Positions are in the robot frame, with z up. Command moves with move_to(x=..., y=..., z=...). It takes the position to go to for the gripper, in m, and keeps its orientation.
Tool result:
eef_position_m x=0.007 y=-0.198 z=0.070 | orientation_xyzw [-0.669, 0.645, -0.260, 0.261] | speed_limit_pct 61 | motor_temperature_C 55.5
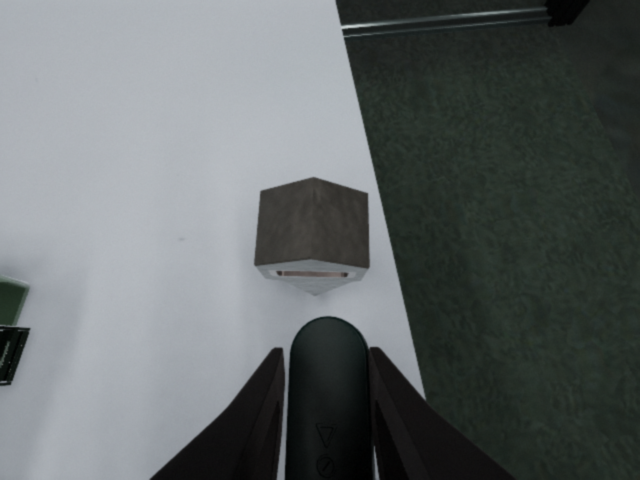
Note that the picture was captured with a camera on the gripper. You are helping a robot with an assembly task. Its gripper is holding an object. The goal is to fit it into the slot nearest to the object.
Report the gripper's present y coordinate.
-0.198 m
